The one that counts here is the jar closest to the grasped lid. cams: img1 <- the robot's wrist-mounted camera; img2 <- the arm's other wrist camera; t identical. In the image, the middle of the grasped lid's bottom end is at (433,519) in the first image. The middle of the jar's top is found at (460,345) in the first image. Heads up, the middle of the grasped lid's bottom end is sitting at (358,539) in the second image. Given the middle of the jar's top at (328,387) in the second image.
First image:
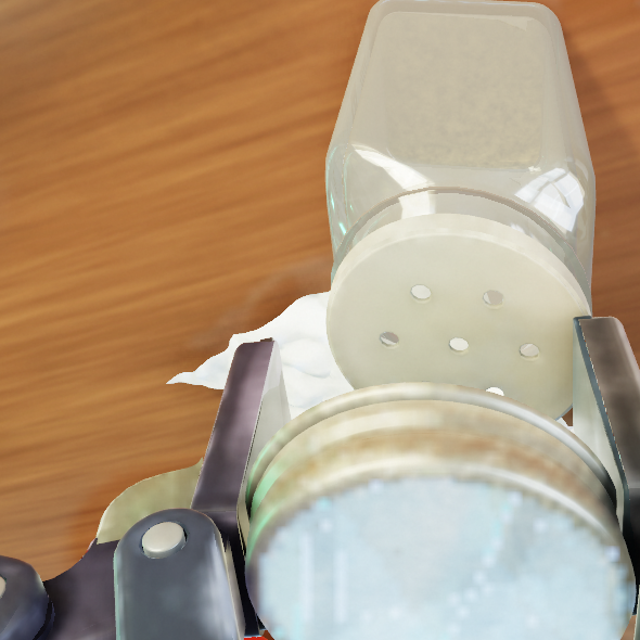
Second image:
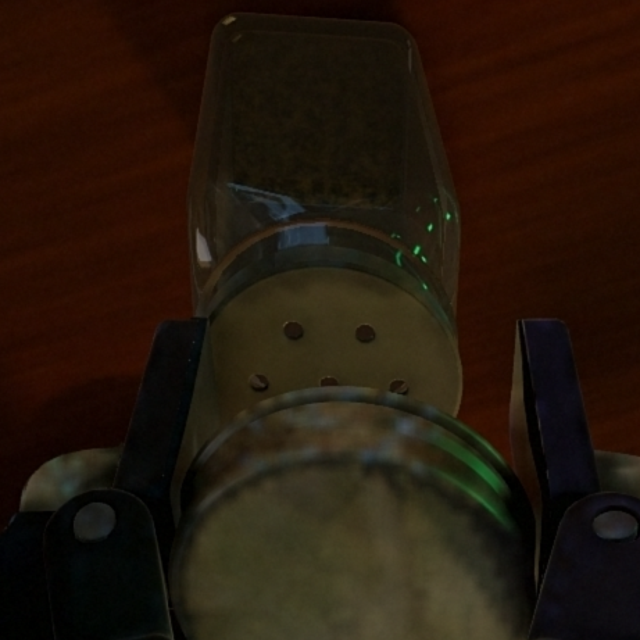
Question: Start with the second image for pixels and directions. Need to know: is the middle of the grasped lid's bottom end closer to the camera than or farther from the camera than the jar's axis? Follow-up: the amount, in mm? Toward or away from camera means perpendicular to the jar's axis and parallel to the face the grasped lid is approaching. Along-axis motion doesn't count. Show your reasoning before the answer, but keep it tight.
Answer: The second image: leading end at (358,539), jar at (328,387)
The first image: leading end at (433,519), jar at (460,345)
Let g be the gap along the axis, d the offset away from the second image's camera, and s the offset to the right in the second image
s ≈ 2.0 mm
In the second image it looks 19.6 mm out along the axis: 0.56 g + 0.83 d - 0.01 s = 19.6
In the first image it looks 21.6 mm out along the axis: 0.64 g - 0.76 d + 0.12 s = 21.6
Solving: g = 34.1 mm, d = 0.6 mm
So: 0.6 mm farther
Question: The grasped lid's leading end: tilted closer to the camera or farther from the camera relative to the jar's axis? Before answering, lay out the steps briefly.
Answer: Leading end at (358,539)
10 mm back along its center line: (356,593)
If it were straight, that would be at (364,594)
The difference has a component of 1.6 px closer to the camera
At about 6.16 px/mm, that's 1.6 / 6.16 = 0.3 mm
Its rear end leans asin(0.3 / 10) = 2° that way, so its leading end points farther from the camera
So: Farther
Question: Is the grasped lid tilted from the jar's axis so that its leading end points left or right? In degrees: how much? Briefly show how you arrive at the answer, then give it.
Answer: Leading end at (358,539)
10 mm back along its center line: (356,593)
If it were straight, that would be at (364,594)
The difference has a component of 7.6 px left
At about 8.32 px/mm, that's 7.6 / 8.32 = 0.9 mm
Its rear end leans asin(0.9 / 10) = 5° that way, so its leading end points right
So: 5° right
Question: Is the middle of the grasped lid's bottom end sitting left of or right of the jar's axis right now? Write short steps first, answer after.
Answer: Leading end at (358,539), jar at (328,387)
Gap along the axis ≈ 33.9 mm
Pushed straight on, it lands at (341,389)
Its miss has a component of 13.0 px right
Scale that way ≈ 6.58 px/mm
Offset = 13.0 / 6.58 = 2.0 mm
So: Right
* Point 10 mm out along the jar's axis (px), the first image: (457,390)
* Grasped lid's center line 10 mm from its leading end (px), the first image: (436,590)
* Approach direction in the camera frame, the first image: [0.12, -0.55, 0.83]
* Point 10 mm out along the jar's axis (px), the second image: (331,426)
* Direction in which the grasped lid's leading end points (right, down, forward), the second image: [0.04, -0.49, 0.87]
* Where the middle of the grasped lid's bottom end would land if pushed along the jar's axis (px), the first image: (446,343)
